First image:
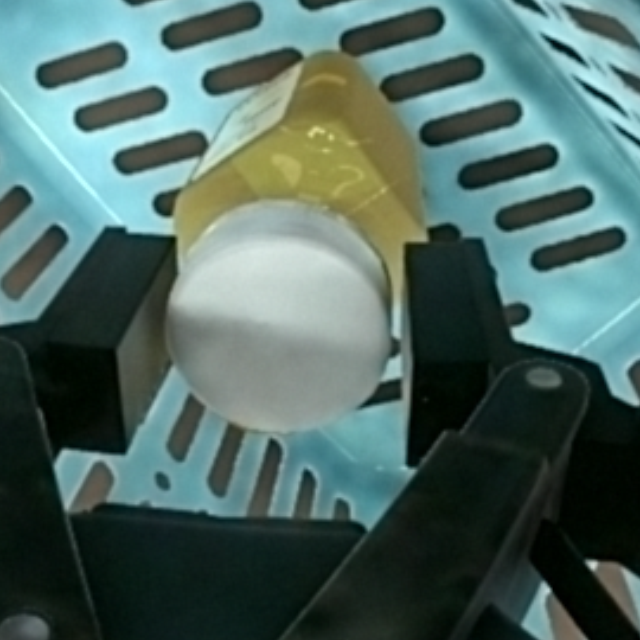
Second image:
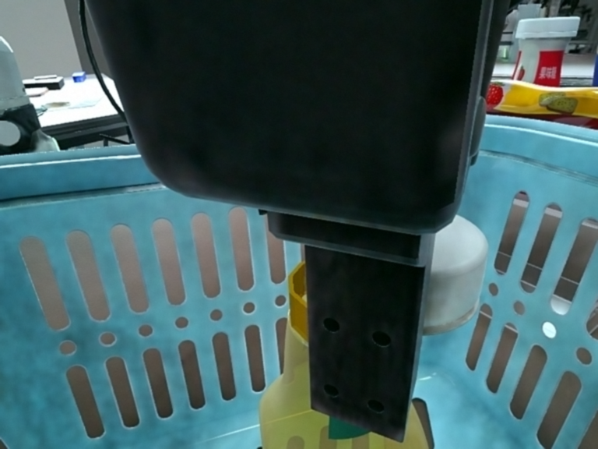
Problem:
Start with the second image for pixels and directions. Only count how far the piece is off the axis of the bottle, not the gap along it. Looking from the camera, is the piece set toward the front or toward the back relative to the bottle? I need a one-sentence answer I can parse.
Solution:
It is set toward the front.
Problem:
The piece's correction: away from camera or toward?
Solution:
Away from the camera.
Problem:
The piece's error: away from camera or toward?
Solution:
Toward the camera.
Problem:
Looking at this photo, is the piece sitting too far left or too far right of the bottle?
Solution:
It's sitting too far right.
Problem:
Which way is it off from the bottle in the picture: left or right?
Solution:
Right
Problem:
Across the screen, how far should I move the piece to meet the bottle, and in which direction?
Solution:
16.5 mm to the left
